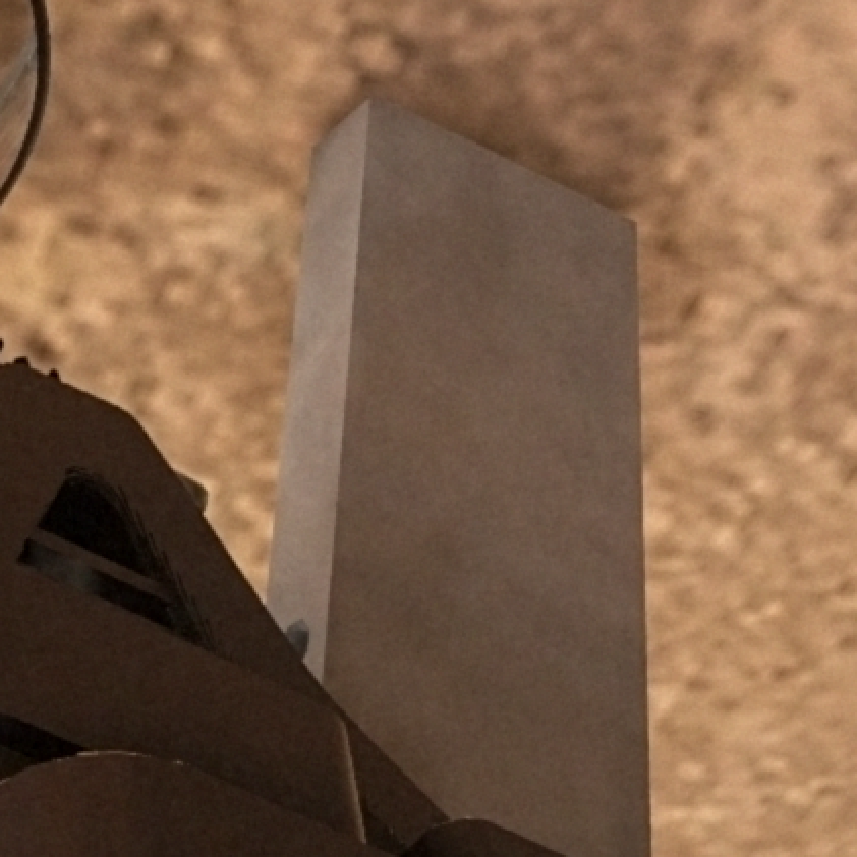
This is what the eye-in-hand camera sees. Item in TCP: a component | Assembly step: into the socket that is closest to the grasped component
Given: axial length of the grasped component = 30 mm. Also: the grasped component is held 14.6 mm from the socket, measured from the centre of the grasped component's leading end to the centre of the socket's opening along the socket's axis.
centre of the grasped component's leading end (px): [196, 509]
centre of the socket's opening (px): [293, 647]
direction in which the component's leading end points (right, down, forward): [0.85, 0.48, 0.23]
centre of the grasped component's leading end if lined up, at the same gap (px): [153, 592]
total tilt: 5.0°
